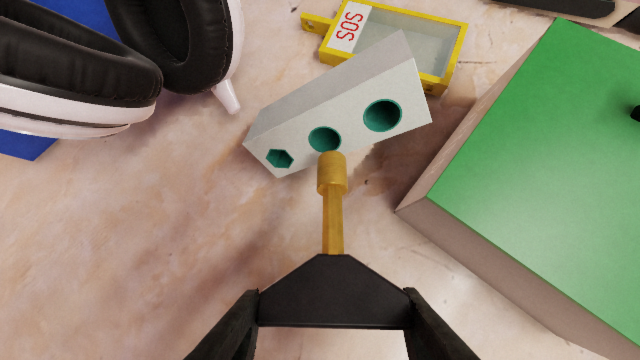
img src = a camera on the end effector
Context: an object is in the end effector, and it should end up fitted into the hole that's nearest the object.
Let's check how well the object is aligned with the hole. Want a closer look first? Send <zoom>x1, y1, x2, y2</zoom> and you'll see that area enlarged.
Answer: <zoom>240, 80, 450, 290</zoom>
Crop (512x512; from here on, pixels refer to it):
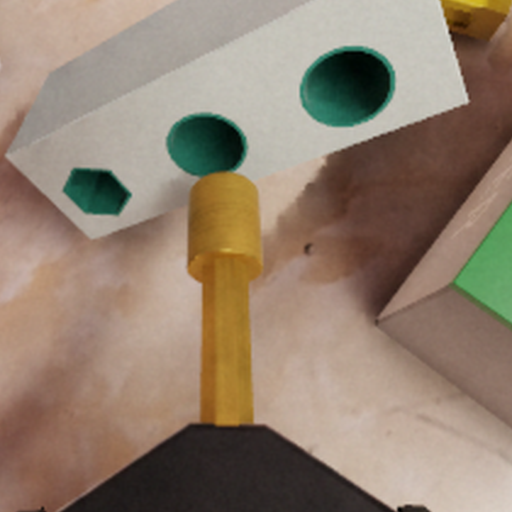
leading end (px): (223, 190)
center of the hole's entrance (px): (206, 147)
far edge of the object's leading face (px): (219, 209)
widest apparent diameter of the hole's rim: 73 px
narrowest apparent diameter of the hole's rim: 58 px
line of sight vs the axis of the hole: 39 deg
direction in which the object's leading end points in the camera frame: [0.02, -0.86, 0.51]
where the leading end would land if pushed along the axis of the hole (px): (228, 152)
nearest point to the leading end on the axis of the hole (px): (200, 184)
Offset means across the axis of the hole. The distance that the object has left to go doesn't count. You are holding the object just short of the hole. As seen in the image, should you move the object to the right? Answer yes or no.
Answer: No
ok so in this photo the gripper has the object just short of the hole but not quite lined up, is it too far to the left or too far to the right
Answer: too far to the right
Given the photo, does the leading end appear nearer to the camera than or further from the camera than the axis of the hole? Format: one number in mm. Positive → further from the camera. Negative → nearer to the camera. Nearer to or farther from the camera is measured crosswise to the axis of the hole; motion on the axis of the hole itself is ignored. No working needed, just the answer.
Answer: 0.8
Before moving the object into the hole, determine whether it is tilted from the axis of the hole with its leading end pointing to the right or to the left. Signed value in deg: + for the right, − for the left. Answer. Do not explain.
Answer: -6
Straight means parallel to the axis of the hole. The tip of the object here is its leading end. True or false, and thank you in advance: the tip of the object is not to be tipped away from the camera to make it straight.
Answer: False
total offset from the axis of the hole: 5.7 mm
